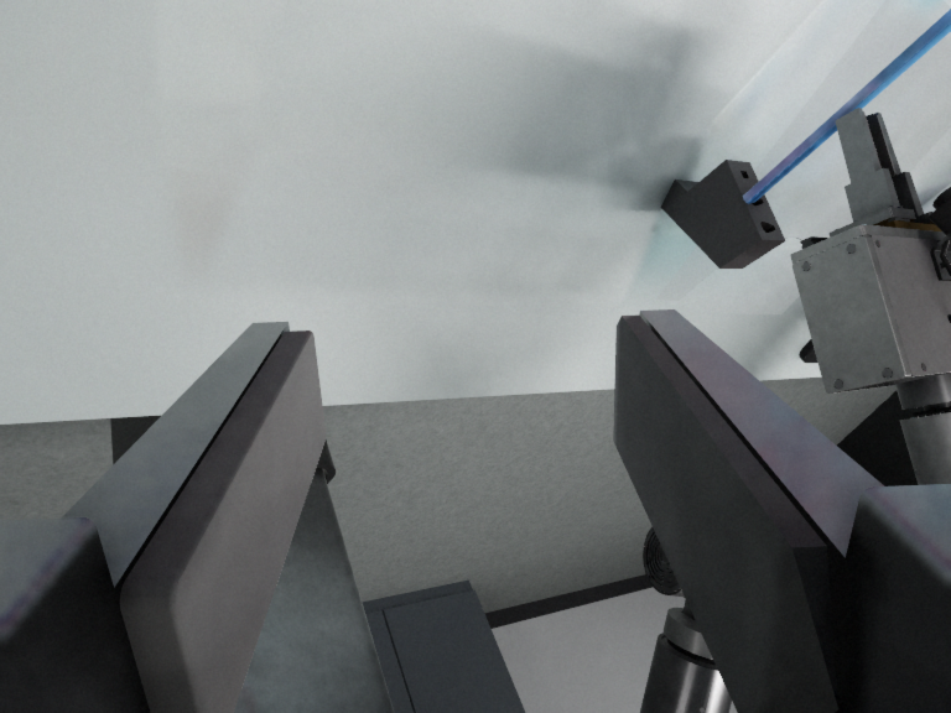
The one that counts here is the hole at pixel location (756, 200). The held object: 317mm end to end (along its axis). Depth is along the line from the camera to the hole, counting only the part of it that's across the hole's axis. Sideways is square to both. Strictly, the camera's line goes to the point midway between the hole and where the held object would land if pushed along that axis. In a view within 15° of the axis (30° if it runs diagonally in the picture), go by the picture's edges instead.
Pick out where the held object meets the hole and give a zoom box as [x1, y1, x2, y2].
[700, 130, 830, 260]
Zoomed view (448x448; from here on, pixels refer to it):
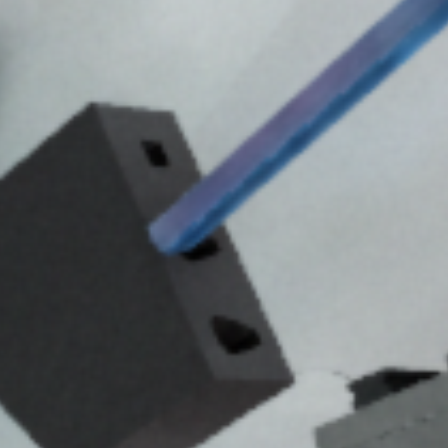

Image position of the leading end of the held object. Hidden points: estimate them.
[171, 241]

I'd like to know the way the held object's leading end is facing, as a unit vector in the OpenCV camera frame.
[-0.43, 0.48, 0.77]

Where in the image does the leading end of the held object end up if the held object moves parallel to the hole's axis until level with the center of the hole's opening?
[163, 247]

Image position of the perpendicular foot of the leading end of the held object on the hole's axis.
[203, 237]

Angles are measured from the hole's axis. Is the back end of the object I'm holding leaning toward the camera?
No.

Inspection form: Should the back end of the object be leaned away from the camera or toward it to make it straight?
The back end should be leaned 3° toward the camera.

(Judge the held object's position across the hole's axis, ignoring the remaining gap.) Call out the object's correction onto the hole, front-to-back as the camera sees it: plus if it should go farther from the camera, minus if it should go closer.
+11 mm

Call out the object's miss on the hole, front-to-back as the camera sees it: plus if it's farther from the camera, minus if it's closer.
-11 mm

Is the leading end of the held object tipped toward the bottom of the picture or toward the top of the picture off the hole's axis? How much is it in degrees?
down, 5°
